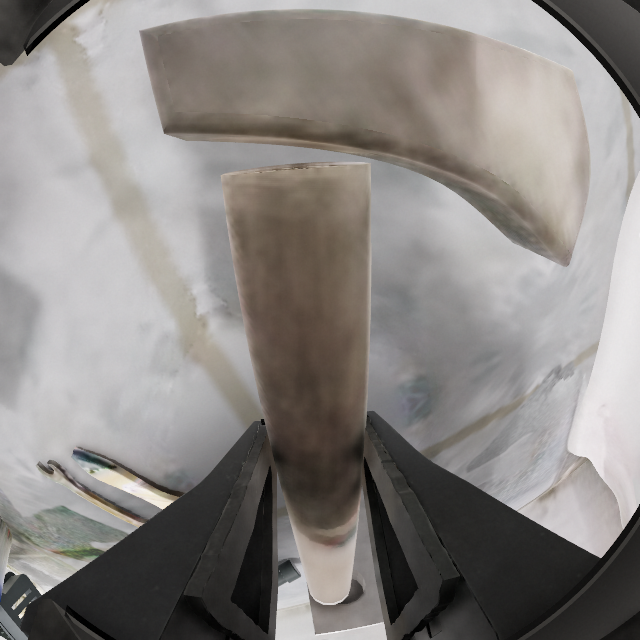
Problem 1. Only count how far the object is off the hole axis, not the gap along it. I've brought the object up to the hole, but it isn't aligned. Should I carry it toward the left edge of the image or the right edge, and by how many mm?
The right edge, 9 mm
